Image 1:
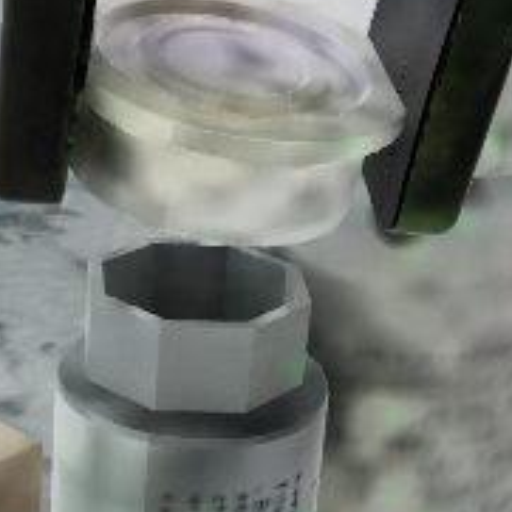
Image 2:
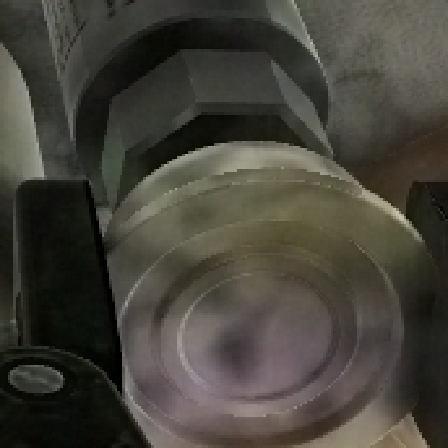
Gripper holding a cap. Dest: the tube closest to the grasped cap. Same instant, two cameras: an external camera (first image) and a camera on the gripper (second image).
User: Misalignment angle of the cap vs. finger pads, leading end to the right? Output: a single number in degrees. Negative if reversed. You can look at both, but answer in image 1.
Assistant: -2
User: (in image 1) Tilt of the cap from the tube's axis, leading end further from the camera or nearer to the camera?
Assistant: further
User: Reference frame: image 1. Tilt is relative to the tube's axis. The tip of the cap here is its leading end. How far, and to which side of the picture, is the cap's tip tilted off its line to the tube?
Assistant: 7° to the left
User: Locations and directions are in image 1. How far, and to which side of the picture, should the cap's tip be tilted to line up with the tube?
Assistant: 7° to the right
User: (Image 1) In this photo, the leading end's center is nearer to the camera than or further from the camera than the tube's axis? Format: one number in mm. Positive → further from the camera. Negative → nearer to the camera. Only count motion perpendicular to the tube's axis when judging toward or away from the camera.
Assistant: +1
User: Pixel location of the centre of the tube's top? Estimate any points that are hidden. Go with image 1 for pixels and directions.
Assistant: (198, 280)
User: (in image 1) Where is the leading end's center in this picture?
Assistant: (209, 174)
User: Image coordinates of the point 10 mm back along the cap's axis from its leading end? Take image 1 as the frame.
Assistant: (228, 82)
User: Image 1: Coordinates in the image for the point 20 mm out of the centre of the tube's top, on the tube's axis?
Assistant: (212, 91)
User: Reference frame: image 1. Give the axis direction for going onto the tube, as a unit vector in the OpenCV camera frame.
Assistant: [-0.09, 0.88, 0.46]
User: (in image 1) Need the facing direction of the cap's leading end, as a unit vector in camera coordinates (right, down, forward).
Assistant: [-0.21, 0.82, 0.54]
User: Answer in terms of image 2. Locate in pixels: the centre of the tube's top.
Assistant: (222, 187)
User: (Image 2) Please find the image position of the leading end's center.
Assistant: (240, 263)
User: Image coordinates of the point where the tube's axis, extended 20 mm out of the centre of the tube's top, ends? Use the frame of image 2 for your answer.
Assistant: (265, 320)
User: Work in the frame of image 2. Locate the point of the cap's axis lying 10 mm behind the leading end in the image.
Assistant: (254, 323)
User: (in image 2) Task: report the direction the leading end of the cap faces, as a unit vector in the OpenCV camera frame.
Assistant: [0.01, -0.51, 0.86]
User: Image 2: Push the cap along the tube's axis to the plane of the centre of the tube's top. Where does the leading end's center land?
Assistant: (218, 191)
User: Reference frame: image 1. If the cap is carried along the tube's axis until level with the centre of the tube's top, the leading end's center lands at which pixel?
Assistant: (201, 279)
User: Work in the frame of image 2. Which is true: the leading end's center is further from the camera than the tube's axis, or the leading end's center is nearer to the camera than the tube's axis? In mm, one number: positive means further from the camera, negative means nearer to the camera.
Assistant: 0
